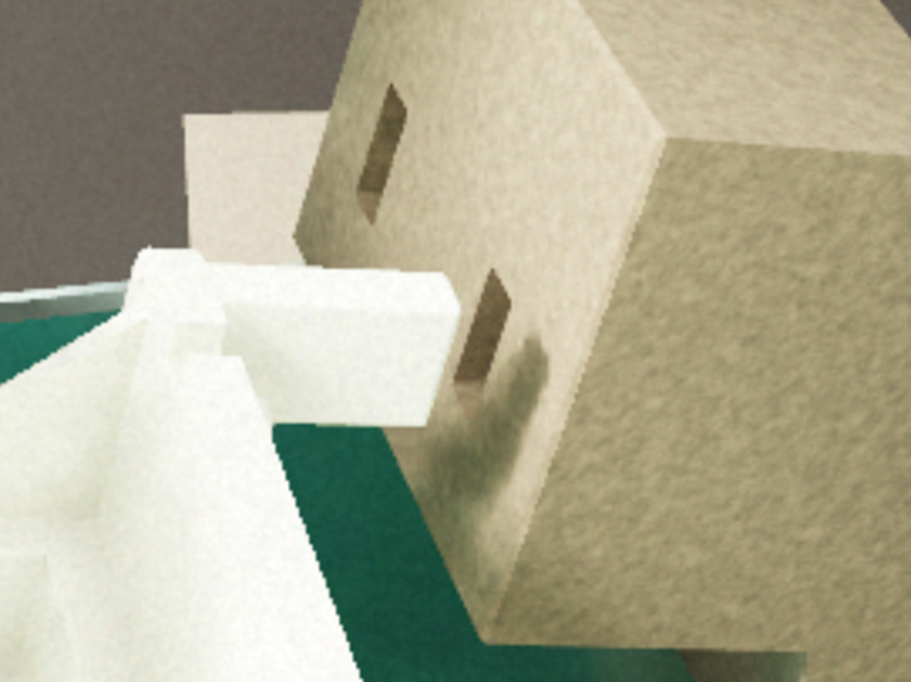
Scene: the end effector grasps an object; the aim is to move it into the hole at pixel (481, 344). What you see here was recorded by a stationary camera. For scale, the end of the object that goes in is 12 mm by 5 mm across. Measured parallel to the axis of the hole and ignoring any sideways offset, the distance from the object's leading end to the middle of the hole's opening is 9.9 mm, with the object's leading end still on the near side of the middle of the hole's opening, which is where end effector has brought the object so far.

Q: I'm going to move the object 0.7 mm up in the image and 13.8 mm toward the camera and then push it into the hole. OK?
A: No. That move goes the wrong way. Shift the object 0.7 mm up in the image and 13.8 mm away from the camera. Then slide it straight in.
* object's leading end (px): x=437, y=350
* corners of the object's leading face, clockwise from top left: x=447, y=270, x=465, y=309, x=427, y=430, x=409, y=390
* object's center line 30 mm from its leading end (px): x=69, y=337
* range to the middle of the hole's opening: 28.0 cm
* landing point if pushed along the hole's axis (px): x=551, y=356
